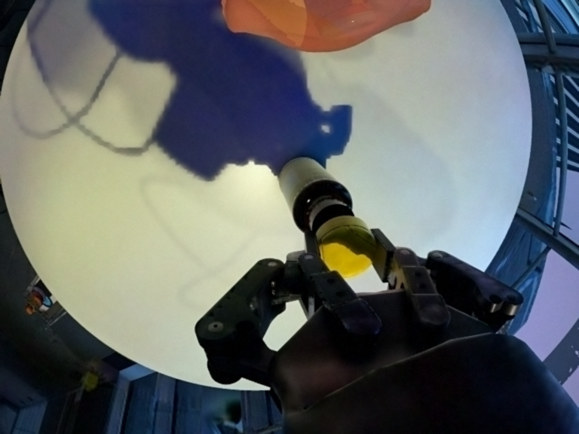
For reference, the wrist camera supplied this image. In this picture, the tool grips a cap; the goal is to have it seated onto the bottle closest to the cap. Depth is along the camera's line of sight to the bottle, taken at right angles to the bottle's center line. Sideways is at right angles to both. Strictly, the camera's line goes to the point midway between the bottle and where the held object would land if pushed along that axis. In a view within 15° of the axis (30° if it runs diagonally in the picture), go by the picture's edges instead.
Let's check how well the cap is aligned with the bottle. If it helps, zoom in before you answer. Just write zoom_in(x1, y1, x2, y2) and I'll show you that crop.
zoom_in(300, 190, 400, 290)
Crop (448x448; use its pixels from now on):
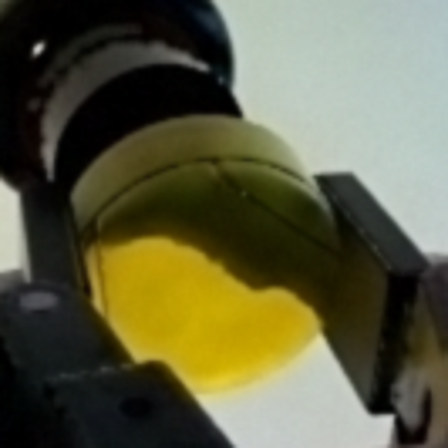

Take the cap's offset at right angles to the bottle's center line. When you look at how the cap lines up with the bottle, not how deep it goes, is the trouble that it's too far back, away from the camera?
Yes

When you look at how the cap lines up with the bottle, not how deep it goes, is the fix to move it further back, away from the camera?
No

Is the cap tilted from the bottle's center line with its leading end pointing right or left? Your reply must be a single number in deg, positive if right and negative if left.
10.1

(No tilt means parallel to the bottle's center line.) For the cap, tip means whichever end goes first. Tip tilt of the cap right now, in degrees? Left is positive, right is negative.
-10.1°
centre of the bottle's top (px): (152, 157)
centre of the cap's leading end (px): (190, 226)
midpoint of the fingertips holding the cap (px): (185, 235)
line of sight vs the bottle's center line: 34.9 degrees
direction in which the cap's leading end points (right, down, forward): [-0.02, -0.52, 0.85]
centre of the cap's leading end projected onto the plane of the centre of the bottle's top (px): (164, 188)
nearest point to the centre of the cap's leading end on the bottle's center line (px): (178, 195)
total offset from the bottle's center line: 6 mm
